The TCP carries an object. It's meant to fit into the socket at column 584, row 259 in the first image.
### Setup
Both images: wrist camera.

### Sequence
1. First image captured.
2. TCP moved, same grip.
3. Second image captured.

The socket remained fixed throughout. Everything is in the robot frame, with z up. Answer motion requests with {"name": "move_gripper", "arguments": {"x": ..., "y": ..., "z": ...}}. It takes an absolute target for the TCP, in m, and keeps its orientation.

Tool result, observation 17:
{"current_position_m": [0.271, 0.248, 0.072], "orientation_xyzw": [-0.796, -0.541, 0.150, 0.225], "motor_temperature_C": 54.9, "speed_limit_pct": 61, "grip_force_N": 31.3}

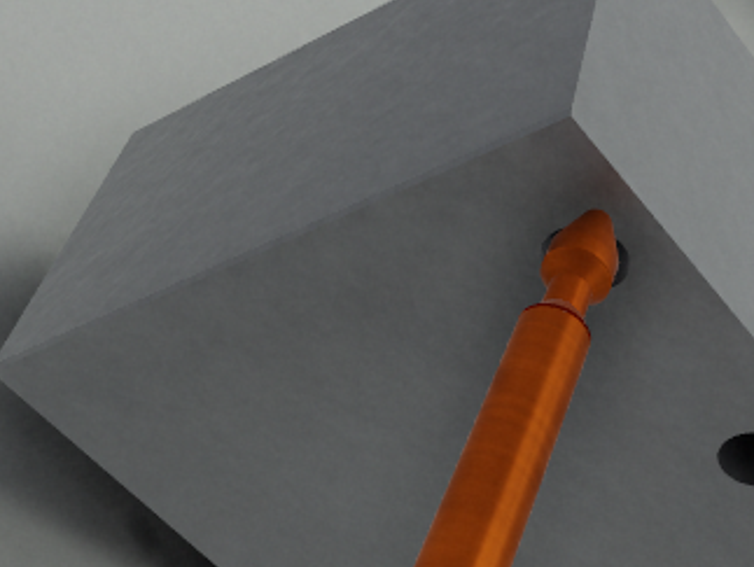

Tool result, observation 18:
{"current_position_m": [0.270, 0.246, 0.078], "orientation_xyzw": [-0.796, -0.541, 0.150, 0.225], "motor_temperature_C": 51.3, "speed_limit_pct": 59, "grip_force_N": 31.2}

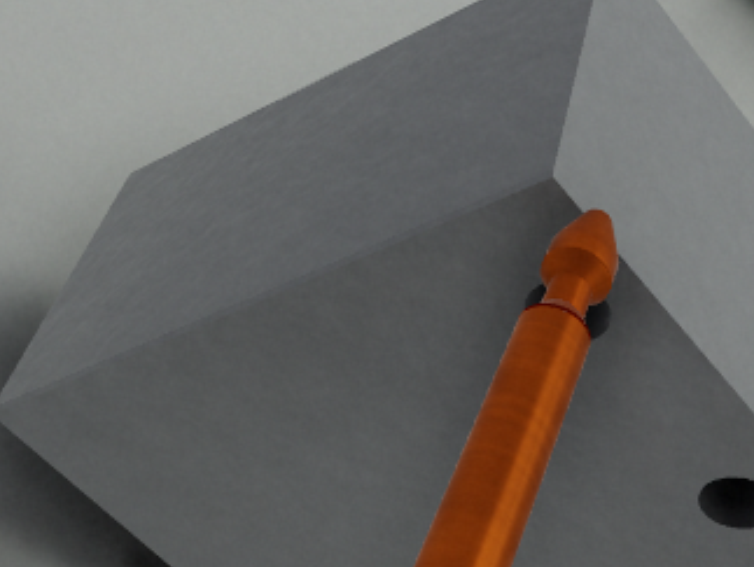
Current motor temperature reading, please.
51.3 C
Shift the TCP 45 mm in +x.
{"name": "move_gripper", "arguments": {"x": 0.315, "y": 0.246, "z": 0.078}}
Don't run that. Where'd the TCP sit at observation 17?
[0.271, 0.248, 0.072]
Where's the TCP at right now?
[0.270, 0.246, 0.078]
